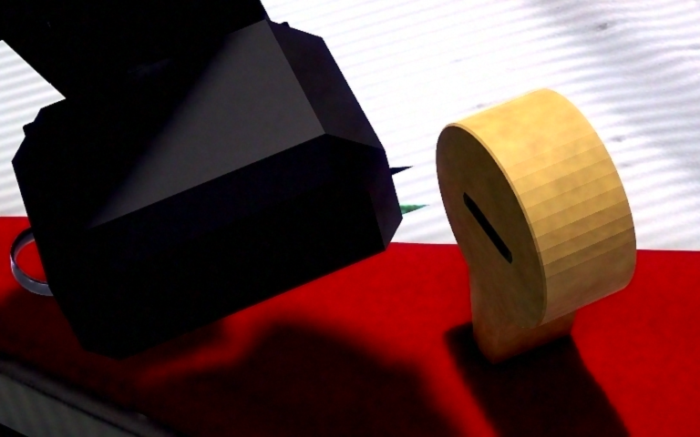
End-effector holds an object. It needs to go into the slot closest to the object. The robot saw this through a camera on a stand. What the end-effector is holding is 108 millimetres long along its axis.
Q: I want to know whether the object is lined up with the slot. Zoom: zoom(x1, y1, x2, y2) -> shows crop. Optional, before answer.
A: zoom(360, 90, 640, 370)
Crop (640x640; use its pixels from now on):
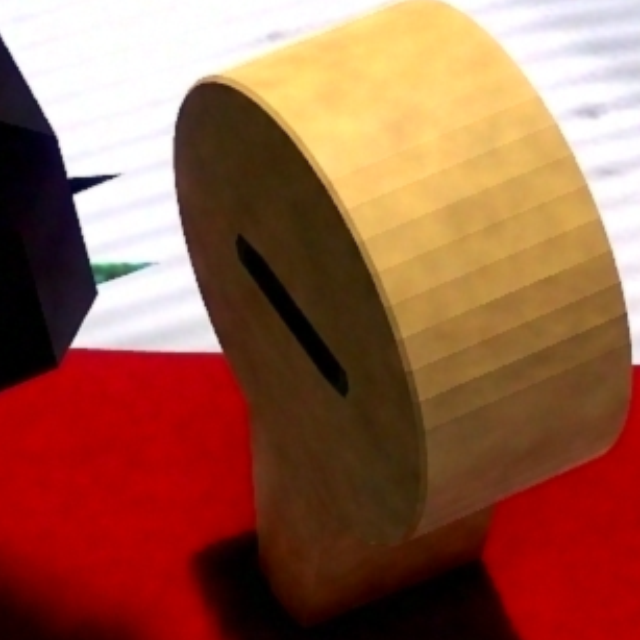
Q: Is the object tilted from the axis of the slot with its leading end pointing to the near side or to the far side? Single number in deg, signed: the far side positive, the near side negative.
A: +2
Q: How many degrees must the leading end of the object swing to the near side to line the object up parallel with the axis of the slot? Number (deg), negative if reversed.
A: +2
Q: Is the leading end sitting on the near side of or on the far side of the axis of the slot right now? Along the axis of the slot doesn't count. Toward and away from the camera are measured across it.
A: Far side
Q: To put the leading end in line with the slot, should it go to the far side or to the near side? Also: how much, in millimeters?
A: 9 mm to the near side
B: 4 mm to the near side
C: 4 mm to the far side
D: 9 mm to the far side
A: A
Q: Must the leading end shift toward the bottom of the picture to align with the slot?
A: Yes
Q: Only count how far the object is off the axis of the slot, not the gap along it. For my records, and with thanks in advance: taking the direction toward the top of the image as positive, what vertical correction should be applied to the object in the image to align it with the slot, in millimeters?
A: -17 mm
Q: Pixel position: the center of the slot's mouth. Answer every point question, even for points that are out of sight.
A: (291, 314)
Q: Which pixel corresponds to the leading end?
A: (145, 216)
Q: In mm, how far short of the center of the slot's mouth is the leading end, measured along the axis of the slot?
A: 8 mm
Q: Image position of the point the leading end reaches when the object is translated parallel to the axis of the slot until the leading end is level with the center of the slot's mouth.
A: (210, 190)
